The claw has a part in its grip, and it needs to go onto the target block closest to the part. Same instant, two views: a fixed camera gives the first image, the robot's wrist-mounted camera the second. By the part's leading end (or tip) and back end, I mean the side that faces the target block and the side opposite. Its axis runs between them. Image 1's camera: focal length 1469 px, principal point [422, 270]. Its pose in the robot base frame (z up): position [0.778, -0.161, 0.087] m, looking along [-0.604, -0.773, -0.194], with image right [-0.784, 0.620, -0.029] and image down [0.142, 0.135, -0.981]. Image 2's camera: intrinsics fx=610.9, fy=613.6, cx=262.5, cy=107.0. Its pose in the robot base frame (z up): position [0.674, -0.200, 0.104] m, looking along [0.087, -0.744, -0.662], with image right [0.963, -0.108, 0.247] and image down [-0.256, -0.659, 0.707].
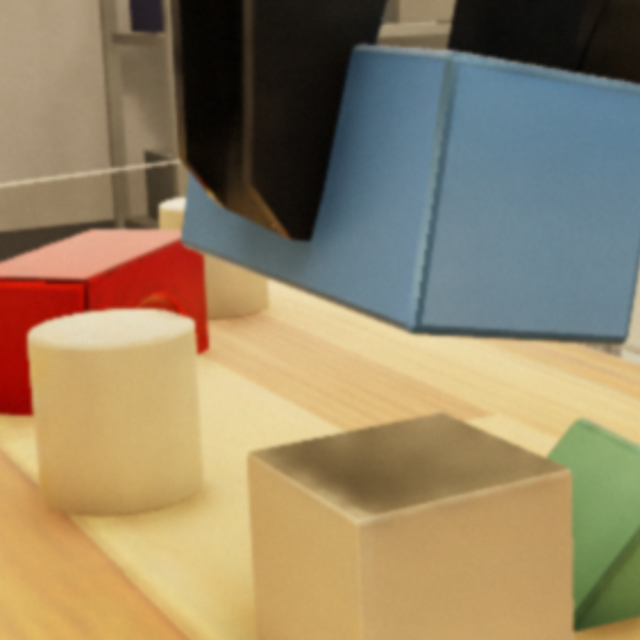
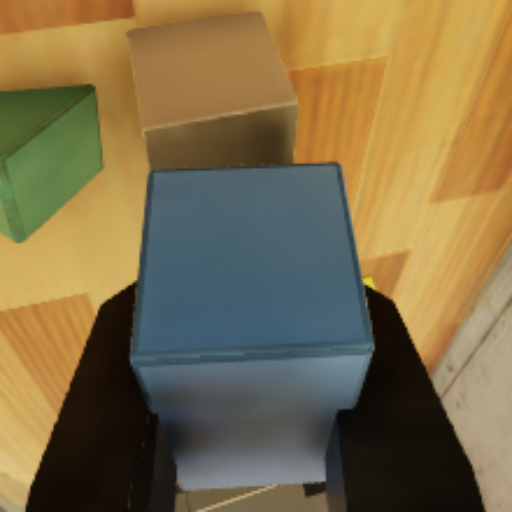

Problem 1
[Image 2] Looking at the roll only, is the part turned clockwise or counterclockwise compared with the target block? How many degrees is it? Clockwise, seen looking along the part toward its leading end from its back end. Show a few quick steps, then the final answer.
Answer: Across its leading end, its midline runs from [169, 270] to [326, 262]
Matched to the target block, that would run from [169, 269] to [326, 263]
So it's rolled about 1° counterclockwise
Answer: counterclockwise, 1°

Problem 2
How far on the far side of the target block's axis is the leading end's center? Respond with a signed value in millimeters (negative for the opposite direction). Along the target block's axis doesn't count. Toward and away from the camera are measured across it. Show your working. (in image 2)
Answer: Image 2: leading end at [248, 266], target block at [225, 166]
Image 1: leading end at [381, 292], target block at [404, 458]
Let g be the gap along the axis, d the offset away from image 2's camera, and s the offset to the right in image 2
s ≈ -0.6 mm
In image 2 it looks 18.6 mm out along the axis: 0.8 g + 0.61 d = 18.6
In image 1 it looks -2.1 mm across the axis (right is positive): -0.6 d - 0.8 s = -2.1
Solving: g = 20.0 mm, d = 4.3 mm
Answer: 4.3

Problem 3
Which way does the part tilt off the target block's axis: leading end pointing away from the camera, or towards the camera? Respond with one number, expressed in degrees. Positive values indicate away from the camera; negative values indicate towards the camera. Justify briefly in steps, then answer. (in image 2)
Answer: If it were straight, the part would be seen about 62° from end-on
It's seen about 61° from end-on
Its back end leans 62 - 61 = 1° towards the camera, so its leading end points away from the camera
Answer: 1
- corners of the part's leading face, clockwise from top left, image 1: [176, 246], [361, 261], [630, 347], [410, 336]
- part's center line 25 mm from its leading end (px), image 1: [410, 87]
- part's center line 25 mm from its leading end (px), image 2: [254, 412]
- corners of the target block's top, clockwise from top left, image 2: [139, 130], [301, 101], [293, 196], [158, 223]
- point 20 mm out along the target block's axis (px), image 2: [248, 253]
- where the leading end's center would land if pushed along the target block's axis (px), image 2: [225, 179]
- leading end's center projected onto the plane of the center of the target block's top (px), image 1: [386, 449]
